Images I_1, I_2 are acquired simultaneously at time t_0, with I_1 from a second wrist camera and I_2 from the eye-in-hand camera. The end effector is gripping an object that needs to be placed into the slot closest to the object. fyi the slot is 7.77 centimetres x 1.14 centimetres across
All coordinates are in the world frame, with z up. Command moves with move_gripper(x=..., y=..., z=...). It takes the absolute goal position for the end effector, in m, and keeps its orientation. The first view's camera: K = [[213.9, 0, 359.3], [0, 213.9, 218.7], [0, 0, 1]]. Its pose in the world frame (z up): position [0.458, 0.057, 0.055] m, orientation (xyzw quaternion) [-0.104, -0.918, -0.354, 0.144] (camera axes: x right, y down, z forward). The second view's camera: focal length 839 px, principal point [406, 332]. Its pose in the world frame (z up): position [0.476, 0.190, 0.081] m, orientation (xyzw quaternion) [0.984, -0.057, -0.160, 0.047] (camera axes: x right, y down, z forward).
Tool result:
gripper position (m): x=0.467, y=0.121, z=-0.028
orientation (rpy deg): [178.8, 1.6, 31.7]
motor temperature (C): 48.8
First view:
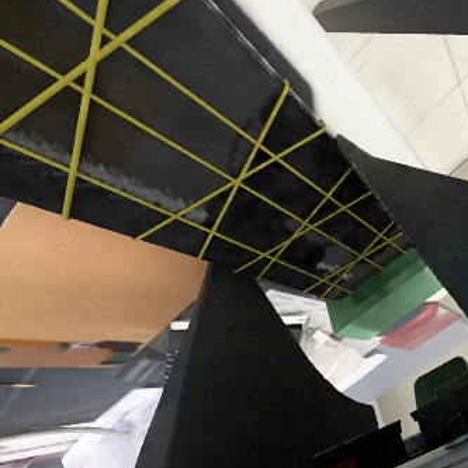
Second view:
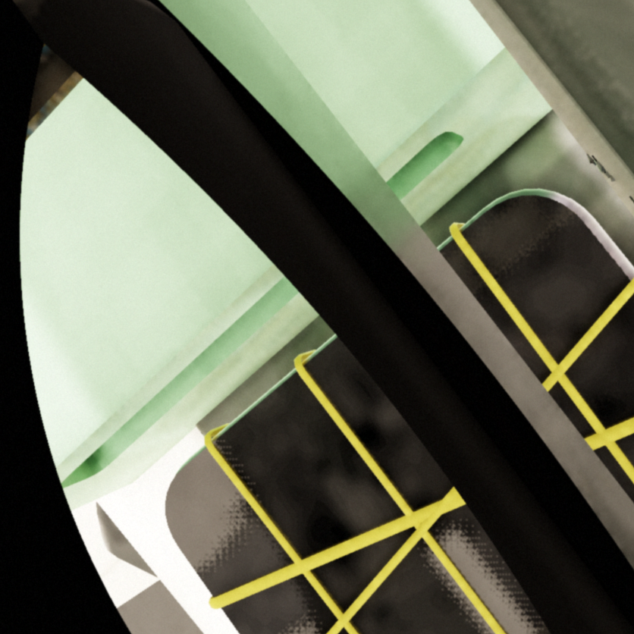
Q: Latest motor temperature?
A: 48.8 C
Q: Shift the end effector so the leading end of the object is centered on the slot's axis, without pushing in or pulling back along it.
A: move_gripper(x=0.461, y=0.117, z=-0.024)
